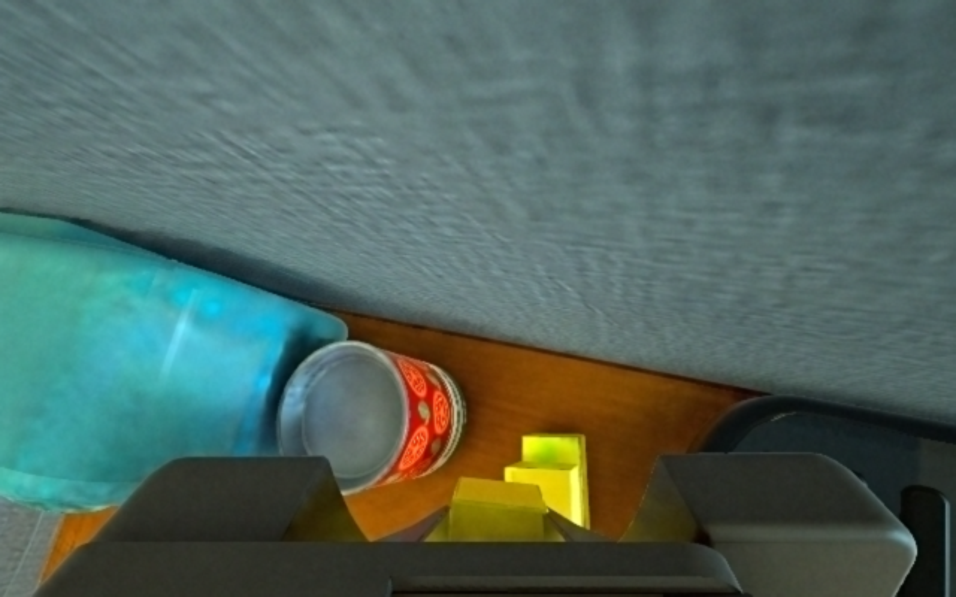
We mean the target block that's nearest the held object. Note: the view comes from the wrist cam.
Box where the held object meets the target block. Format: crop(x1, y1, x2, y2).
crop(350, 360, 580, 590)
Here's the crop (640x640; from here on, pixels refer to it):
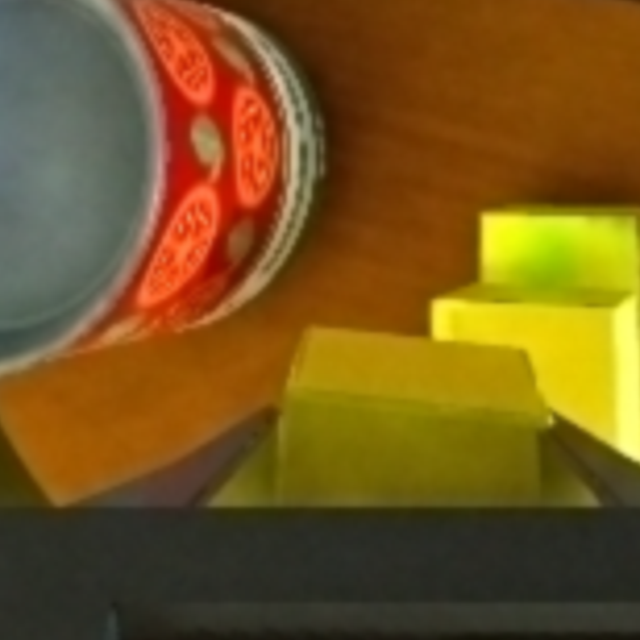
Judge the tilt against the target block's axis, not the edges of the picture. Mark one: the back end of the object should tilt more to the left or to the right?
left
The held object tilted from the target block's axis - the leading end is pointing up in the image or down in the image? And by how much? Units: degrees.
Up, 7.0°
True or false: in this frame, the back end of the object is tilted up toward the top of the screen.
False
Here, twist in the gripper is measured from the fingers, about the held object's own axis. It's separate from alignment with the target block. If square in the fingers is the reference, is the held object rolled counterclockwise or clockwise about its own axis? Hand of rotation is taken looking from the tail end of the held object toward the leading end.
Clockwise
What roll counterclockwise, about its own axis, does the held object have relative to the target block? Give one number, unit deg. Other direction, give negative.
-6.8
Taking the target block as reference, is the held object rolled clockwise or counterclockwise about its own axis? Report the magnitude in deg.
Clockwise, 6.8°
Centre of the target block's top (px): (524, 411)
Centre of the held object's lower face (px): (407, 450)
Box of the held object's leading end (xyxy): [280, 321, 531, 585]
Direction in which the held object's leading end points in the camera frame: [0.04, 0.15, 0.99]
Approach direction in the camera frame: [0.30, 0.26, 0.92]
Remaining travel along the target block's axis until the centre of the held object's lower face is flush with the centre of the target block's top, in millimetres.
Hard to tell from nearly end-on: about 25 to 46 mm. A side view would settle it.
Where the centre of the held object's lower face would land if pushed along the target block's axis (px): (460, 409)
